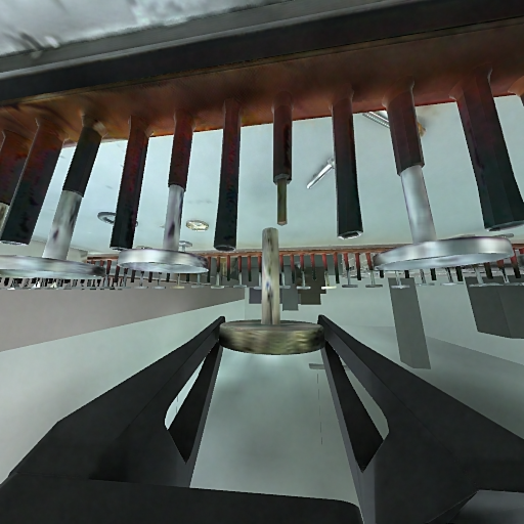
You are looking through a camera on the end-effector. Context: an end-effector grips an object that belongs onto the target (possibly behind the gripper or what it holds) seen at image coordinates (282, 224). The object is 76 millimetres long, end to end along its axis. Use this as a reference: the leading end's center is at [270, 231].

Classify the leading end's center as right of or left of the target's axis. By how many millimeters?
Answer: left, 9 mm
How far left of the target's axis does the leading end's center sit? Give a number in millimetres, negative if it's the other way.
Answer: 9
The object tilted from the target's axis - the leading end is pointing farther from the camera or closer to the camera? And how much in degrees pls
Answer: farther, 5°
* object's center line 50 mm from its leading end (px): [270, 297]
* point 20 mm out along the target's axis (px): [282, 247]
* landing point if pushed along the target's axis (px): [270, 221]
